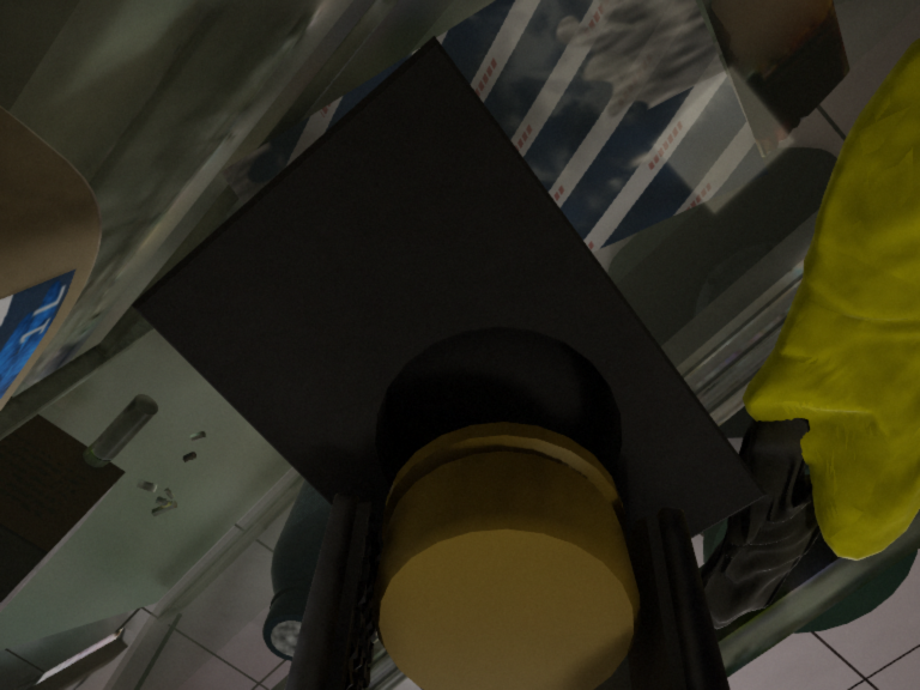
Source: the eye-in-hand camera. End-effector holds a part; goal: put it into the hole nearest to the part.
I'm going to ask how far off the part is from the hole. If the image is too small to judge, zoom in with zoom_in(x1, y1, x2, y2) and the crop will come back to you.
zoom_in(220, 150, 760, 690)
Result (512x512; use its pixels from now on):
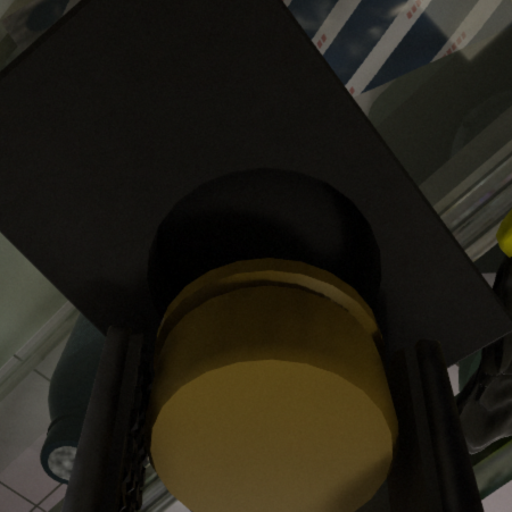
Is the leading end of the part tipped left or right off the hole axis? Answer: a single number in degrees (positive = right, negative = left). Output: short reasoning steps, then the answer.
Leading end at (268, 353)
20 mm back along its center line: (269, 431)
If it were straight, that would be at (272, 425)
The difference has a component of 3.3 px left
At about 5.79 px/mm, that's 3.3 / 5.79 = 0.6 mm
Its rear end leans asin(0.6 / 20) = 2° that way, so its leading end points right
=> +2
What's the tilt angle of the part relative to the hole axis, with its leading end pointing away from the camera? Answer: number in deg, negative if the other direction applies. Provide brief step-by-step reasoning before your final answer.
If it were straight, the part would be seen about 36° from end-on
It's seen about 41° from end-on
Its rear end leans 41 - 36 = 5° away from the camera, so its leading end points toward the camera
=> -5
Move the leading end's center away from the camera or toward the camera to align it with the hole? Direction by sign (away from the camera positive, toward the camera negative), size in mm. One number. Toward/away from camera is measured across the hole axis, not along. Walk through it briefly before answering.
Leading end at (268, 353), hole at (263, 277)
Gap along the axis ≈ 5.3 mm
Pushed straight in, it lands at (267, 338)
Its miss has a component of 60.7 px away from the camera
Scale that way ≈ 4.15 px/mm
Offset = 60.7 / 4.15 = 14.6 mm
=> -14.6
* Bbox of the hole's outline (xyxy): [146, 167, 381, 374]
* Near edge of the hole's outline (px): (256, 167)
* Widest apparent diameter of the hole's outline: 235 px
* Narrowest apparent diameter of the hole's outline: 206 px
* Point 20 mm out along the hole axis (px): (267, 335)
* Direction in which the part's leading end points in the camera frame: [0.05, -0.42, 0.91]
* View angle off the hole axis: 30°
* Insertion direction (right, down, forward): [0.02, -0.35, 0.93]
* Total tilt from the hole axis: 4°
